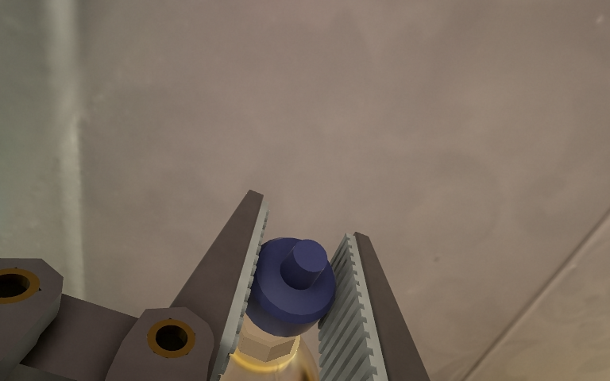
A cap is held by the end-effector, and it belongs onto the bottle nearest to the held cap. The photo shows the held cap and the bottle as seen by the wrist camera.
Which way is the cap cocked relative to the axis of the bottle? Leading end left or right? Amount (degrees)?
left, 9°

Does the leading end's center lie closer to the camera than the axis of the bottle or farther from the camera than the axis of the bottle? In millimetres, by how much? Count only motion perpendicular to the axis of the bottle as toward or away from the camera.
farther, 4 mm

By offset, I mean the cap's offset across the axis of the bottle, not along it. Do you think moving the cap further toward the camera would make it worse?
No

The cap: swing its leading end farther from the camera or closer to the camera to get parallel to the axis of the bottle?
closer

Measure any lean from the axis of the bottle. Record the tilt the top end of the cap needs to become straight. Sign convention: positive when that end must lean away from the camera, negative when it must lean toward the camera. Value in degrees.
15°
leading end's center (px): (282, 292)
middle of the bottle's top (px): (269, 315)
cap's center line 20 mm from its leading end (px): (307, 259)
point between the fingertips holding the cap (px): (295, 249)
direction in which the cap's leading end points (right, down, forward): [-0.35, 0.62, 0.70]
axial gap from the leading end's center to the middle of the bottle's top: 6 mm
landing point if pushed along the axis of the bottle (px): (277, 307)
